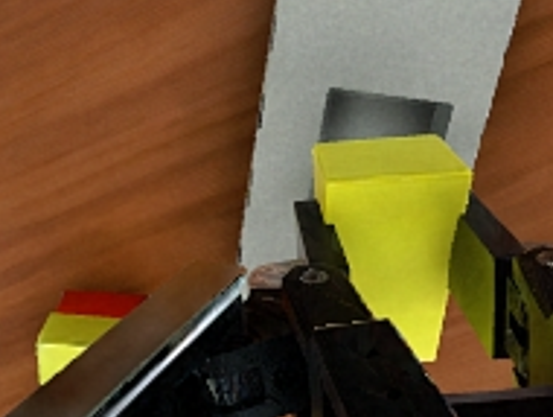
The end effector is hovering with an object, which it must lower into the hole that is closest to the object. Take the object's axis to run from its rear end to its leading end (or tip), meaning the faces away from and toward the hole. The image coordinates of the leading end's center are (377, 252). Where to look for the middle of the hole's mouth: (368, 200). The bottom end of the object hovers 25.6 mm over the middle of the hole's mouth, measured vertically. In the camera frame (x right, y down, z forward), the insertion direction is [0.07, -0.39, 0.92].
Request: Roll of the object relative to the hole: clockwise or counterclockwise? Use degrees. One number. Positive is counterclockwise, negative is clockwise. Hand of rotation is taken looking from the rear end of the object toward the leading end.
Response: 11
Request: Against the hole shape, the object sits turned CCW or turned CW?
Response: CCW
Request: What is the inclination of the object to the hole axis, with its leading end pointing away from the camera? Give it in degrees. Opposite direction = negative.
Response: 6
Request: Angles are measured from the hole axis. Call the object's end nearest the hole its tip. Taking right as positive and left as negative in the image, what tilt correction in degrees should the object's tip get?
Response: 6°
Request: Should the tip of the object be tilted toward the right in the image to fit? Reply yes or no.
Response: yes
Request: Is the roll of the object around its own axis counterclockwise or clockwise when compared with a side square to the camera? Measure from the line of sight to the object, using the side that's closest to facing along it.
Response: Clockwise
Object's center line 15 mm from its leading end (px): (390, 282)
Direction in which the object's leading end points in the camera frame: [0.00, -0.26, 0.96]
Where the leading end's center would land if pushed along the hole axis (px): (366, 201)
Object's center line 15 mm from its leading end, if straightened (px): (384, 290)
